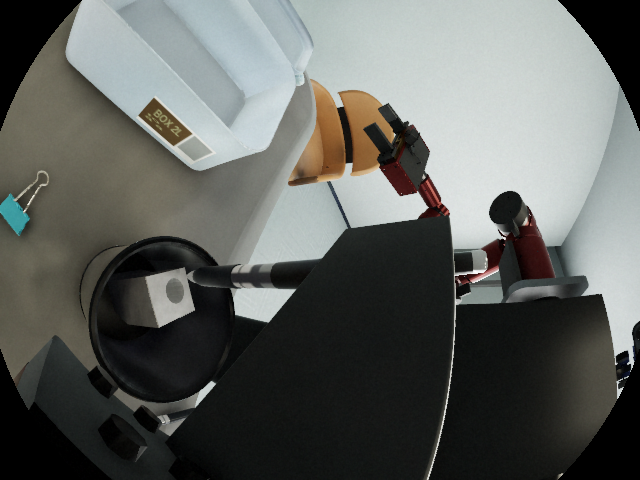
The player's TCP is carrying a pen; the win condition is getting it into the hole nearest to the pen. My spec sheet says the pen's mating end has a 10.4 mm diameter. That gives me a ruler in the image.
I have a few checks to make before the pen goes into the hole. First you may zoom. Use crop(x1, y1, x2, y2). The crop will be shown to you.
crop(130, 220, 250, 340)
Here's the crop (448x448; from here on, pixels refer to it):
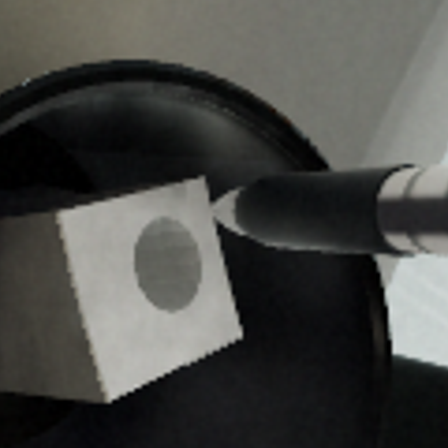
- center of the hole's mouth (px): (168, 264)
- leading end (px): (218, 210)
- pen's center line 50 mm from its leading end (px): (398, 210)
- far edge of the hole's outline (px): (201, 260)
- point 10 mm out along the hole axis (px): (208, 261)
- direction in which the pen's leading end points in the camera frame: [-0.85, 0.12, 0.52]
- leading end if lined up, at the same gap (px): (209, 261)
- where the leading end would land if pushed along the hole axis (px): (177, 215)
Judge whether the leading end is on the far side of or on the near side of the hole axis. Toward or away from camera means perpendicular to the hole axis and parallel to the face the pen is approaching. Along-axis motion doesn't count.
far side
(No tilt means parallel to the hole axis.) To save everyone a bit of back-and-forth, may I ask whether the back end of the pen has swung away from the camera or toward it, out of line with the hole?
Toward
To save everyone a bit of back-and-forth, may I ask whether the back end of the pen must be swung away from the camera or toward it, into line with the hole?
Away
